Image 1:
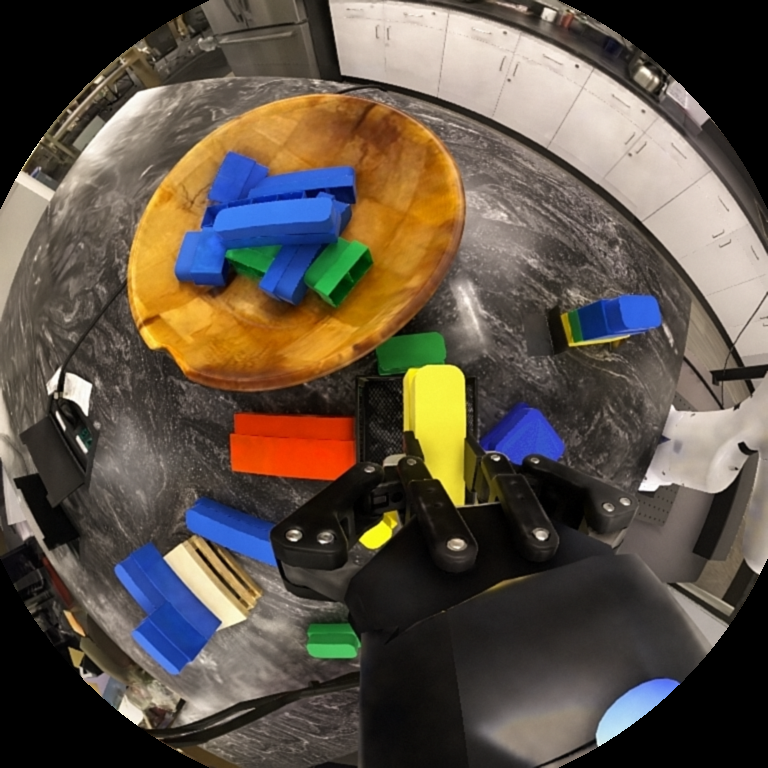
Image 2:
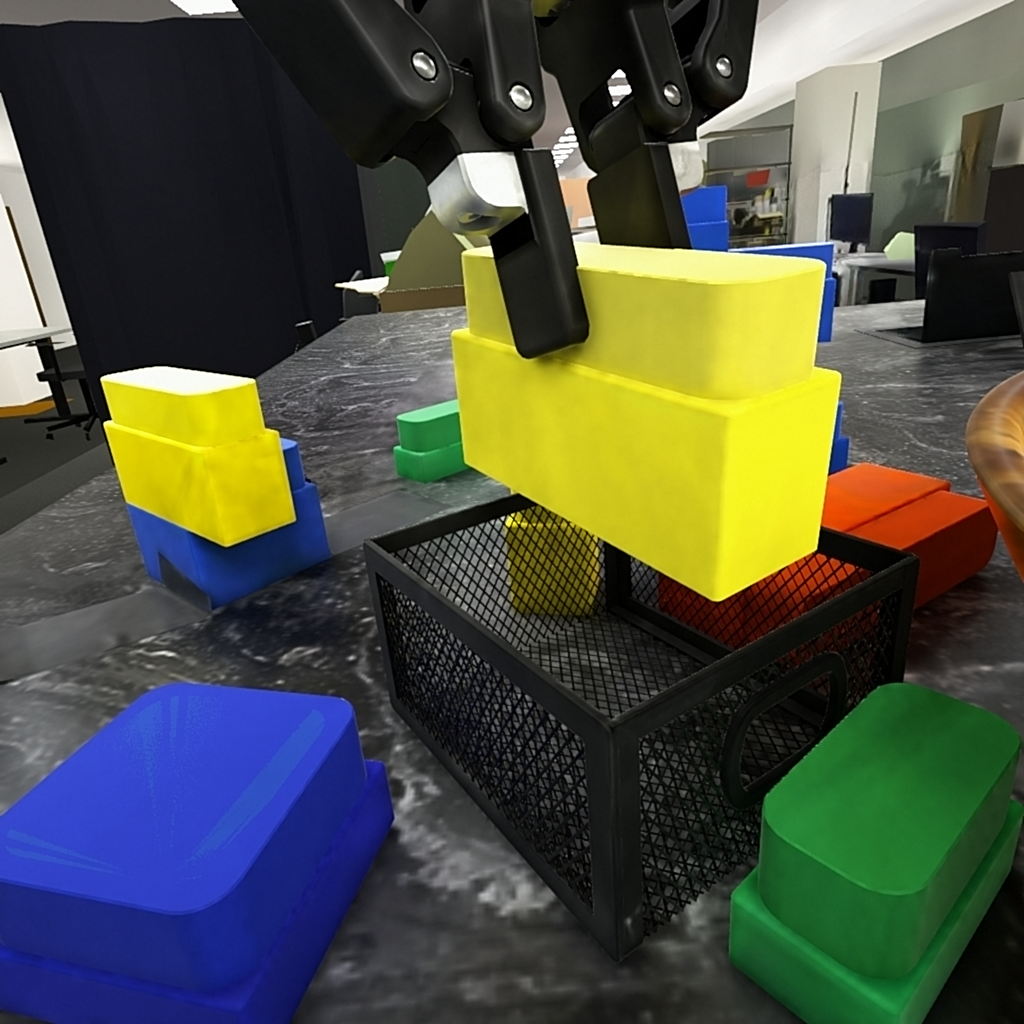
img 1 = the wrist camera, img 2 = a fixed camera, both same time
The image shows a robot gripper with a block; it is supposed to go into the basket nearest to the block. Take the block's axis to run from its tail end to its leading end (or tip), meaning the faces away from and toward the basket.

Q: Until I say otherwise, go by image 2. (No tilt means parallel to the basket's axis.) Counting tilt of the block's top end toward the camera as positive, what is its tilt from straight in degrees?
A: 4.6°

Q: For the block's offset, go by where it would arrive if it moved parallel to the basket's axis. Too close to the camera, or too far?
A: Too close.

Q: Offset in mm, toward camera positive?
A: 5.9 mm

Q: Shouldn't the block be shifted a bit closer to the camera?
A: No
